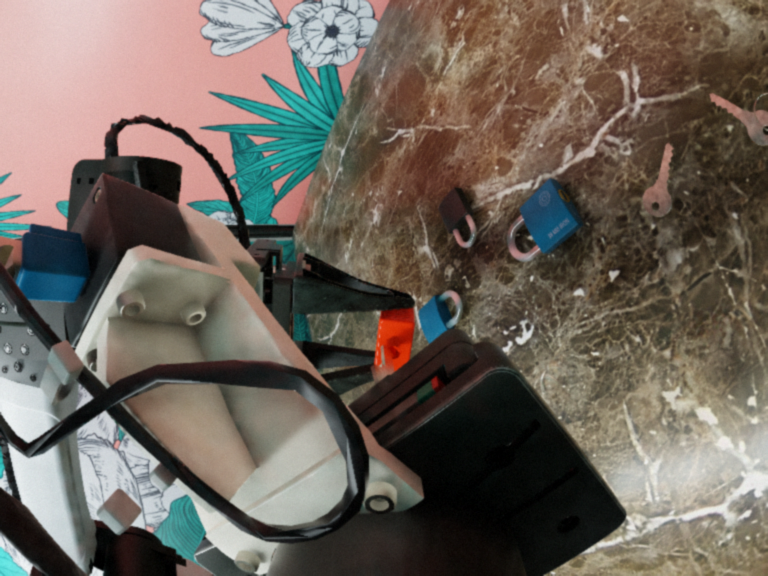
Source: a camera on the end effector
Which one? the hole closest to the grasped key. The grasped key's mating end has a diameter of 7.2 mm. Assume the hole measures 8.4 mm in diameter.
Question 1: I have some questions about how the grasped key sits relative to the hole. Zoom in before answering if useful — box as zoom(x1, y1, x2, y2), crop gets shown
zoom(340, 310, 440, 410)
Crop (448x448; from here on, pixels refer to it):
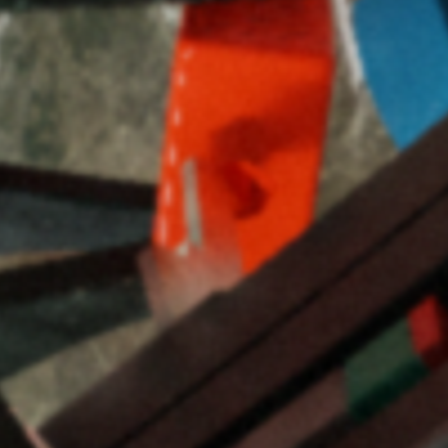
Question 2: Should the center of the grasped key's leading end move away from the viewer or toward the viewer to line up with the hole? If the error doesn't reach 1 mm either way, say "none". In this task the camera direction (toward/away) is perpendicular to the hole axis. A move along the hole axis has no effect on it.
Away
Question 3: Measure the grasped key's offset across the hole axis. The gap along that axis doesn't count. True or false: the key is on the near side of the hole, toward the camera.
True
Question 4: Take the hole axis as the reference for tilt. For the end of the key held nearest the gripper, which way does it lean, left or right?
right
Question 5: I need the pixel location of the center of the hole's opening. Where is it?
(238, 190)
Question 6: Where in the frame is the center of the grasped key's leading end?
(205, 170)
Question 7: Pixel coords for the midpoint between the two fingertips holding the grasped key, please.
(272, 354)
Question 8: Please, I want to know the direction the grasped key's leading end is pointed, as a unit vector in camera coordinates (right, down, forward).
[-0.04, -0.25, 0.97]
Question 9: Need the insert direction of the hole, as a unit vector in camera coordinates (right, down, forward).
[0.05, -0.26, 0.96]
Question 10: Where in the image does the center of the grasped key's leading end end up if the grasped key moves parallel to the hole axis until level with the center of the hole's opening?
(206, 162)
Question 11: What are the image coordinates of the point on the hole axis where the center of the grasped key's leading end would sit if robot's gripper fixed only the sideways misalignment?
(238, 198)
